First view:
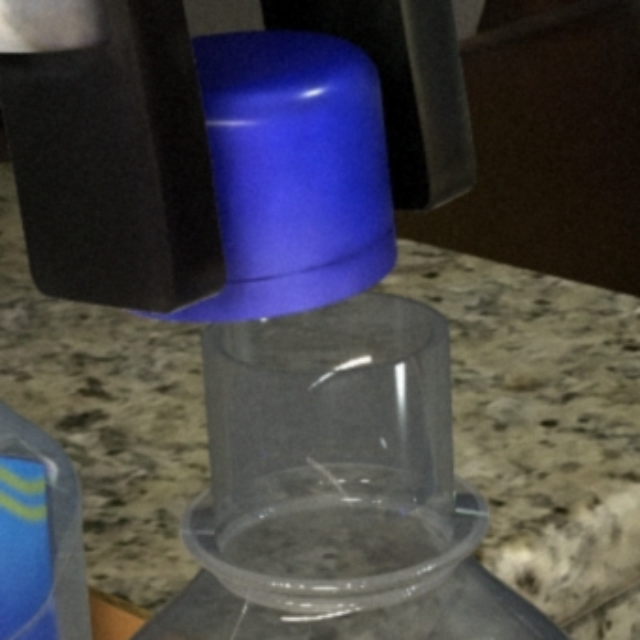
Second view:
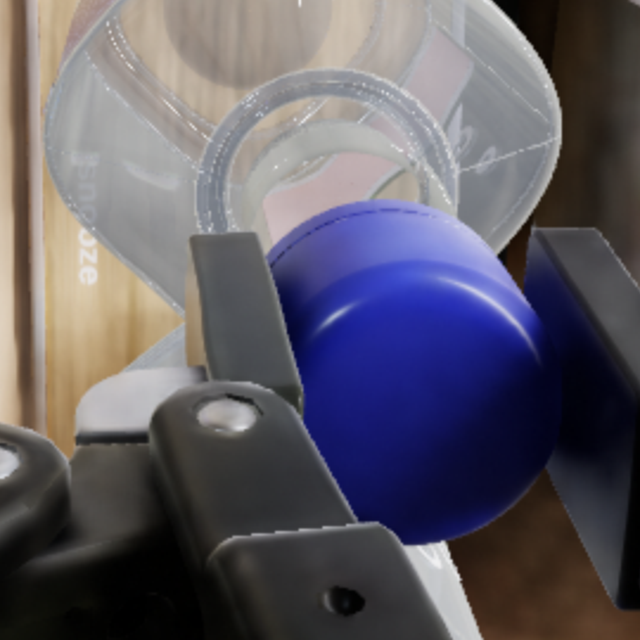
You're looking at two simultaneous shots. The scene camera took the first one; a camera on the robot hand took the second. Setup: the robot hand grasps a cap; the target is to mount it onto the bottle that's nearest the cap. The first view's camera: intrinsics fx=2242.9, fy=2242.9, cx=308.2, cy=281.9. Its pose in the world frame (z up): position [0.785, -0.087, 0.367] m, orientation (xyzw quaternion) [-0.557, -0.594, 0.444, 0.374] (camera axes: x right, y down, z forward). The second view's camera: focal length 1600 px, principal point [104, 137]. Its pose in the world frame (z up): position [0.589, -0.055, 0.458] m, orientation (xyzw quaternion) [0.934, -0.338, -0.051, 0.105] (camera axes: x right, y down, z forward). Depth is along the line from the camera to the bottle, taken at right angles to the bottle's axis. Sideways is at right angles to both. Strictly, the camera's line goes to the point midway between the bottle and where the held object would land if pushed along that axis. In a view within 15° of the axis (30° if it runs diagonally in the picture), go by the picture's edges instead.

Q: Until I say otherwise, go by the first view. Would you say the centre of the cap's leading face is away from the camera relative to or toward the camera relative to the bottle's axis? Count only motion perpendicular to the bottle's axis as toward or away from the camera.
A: away
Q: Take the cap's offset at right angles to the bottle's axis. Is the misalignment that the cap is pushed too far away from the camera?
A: Yes
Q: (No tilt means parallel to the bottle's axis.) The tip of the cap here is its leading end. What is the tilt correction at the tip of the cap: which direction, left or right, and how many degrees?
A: Left, 2.6°
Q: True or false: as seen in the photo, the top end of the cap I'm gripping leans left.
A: True
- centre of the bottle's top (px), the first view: [325, 331]
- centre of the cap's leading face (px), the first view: [248, 270]
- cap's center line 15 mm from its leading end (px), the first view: [233, 129]
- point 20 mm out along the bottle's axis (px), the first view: [315, 141]
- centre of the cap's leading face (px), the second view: [376, 332]
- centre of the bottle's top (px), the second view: [346, 246]
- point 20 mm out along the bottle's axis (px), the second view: [371, 306]
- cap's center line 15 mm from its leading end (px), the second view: [402, 388]
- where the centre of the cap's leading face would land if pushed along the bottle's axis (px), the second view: [369, 314]
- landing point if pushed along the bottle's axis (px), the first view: [252, 322]
